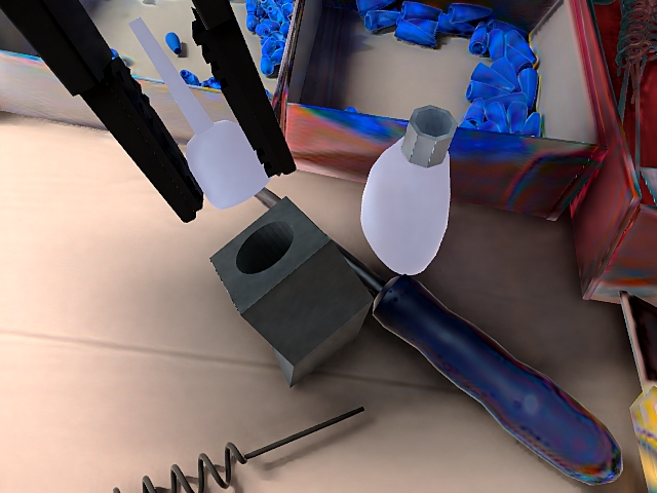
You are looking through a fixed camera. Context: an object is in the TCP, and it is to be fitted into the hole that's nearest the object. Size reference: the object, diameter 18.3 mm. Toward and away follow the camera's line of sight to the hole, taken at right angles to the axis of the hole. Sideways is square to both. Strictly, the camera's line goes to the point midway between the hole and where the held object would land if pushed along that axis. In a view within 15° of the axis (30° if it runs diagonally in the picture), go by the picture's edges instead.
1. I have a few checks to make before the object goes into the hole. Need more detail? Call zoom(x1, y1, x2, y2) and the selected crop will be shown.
zoom(60, 0, 460, 400)
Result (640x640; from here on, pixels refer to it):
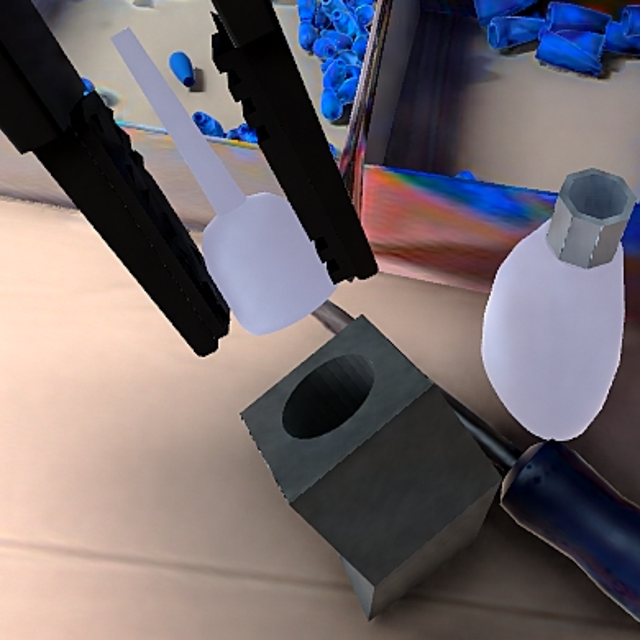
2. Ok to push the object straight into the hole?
Not yet. Tilt the object's tail end 6° to the left and 7° toward the viewer, pivoting on its leading end. Shift the object 6 mm to the left and 1 mm toward the viewer. Then push it straight in.
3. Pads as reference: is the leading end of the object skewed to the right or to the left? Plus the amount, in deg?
Right, 3°
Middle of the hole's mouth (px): (327, 395)
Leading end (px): (293, 301)
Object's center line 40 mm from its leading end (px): (142, 67)
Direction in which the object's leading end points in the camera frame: [0.44, 0.75, 0.50]
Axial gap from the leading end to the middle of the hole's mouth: 17 mm
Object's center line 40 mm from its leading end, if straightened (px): (120, 88)
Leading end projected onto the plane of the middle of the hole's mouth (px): (350, 372)
